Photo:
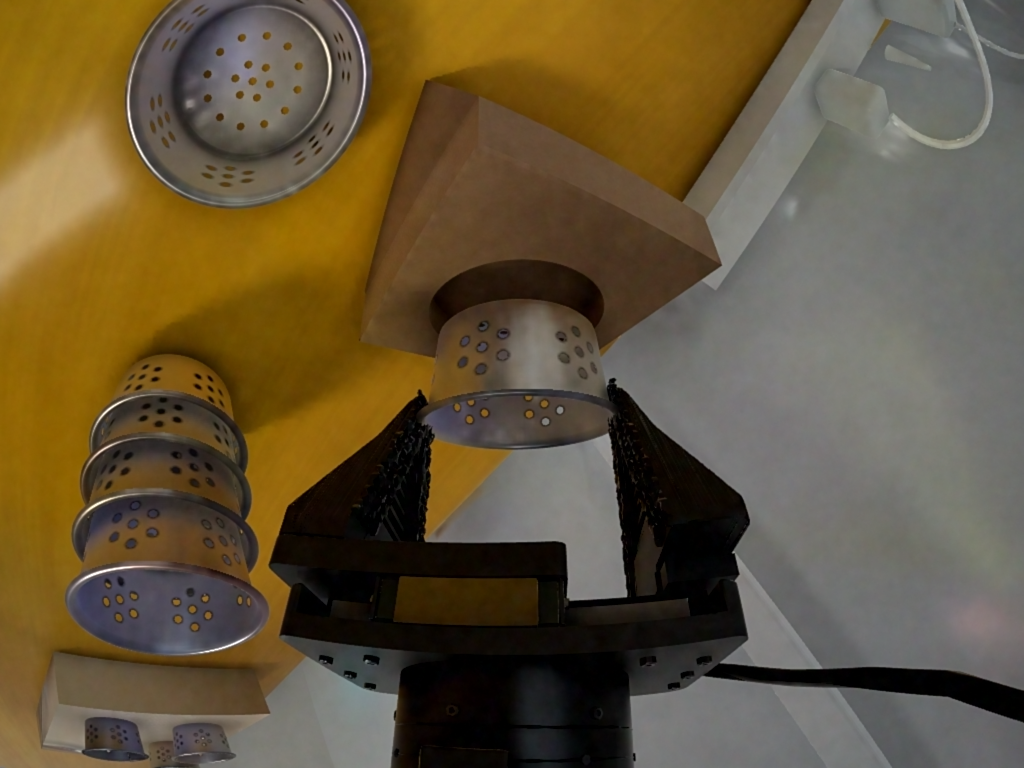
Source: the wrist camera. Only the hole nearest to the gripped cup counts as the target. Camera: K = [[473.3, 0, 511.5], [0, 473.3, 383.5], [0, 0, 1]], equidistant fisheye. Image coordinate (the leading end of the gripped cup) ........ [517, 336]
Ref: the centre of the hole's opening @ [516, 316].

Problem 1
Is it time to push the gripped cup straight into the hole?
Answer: No. Swing the gripped cup's tail end 5° towards the camera, pivoting on its leading end. Shift the gripped cup 6 mm towards the camera. Then push it straight in.
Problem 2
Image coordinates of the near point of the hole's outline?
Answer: [513, 259]
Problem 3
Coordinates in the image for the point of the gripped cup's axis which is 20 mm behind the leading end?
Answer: [518, 385]
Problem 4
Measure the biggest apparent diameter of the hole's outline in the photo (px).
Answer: 175
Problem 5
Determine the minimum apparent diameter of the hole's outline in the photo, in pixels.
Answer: 98
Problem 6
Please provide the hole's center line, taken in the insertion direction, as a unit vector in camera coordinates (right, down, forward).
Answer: [-0.04, -0.90, 0.42]
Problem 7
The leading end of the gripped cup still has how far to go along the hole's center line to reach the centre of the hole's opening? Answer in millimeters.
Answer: 5 mm
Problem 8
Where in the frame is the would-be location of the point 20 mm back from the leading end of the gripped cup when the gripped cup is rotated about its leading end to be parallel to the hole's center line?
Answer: [519, 383]
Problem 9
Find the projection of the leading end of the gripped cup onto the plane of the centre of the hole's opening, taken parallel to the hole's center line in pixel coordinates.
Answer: [516, 324]
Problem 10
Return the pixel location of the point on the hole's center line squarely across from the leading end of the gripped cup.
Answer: [517, 327]
